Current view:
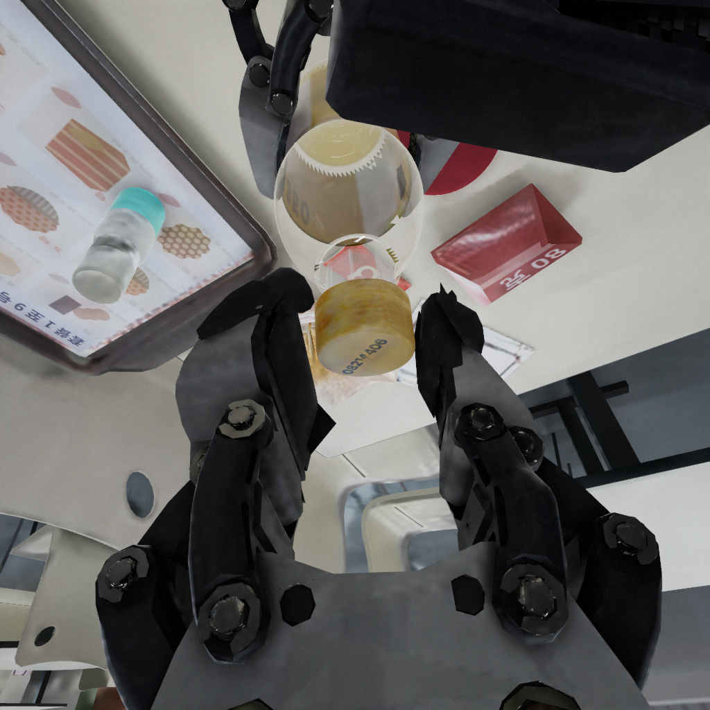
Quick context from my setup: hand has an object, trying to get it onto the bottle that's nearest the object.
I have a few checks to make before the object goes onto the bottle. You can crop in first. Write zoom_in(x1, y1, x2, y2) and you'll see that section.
zoom_in(300, 220, 450, 370)
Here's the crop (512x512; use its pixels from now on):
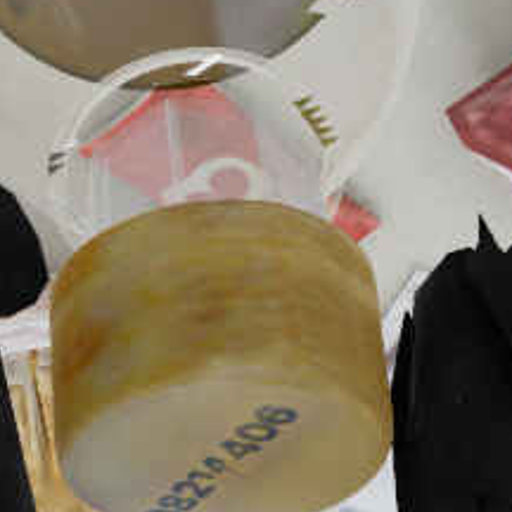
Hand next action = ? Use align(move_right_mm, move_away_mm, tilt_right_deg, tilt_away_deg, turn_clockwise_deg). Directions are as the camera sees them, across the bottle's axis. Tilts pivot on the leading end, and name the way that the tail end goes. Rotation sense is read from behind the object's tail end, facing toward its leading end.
align(0.1, 3.1, 1, -13, 0)
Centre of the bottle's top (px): (210, 282)
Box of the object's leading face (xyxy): [48, 194, 374, 385]
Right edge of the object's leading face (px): (374, 283)
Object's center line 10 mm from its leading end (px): (220, 394)
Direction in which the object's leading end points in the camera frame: [-0.06, -0.87, 0.48]
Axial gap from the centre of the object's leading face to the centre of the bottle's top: 5.9 mm
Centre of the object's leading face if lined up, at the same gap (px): (215, 325)
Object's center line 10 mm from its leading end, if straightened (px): (221, 377)
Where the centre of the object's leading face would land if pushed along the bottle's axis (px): (207, 257)
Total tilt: 13 degrees
